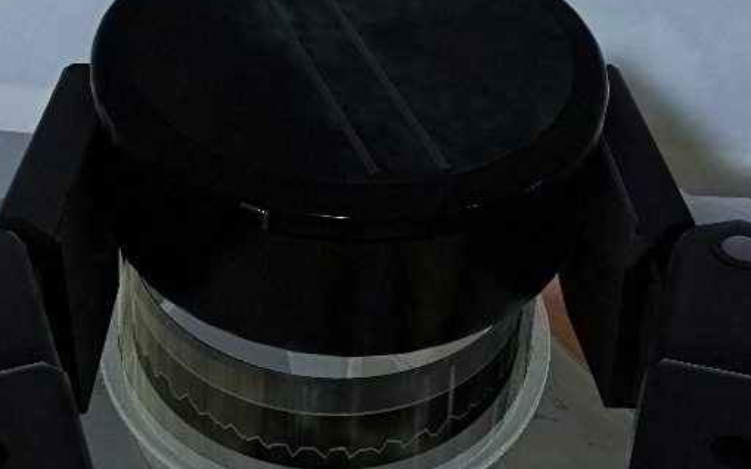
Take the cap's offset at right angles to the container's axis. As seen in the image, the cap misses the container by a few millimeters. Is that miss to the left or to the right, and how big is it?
To the right, 1 mm
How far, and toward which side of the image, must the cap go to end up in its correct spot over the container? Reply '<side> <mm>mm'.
left 1mm
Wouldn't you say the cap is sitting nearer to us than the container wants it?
No
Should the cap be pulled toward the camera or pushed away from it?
pulled
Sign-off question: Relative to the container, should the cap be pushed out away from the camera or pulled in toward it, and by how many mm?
In toward the camera, 4 mm
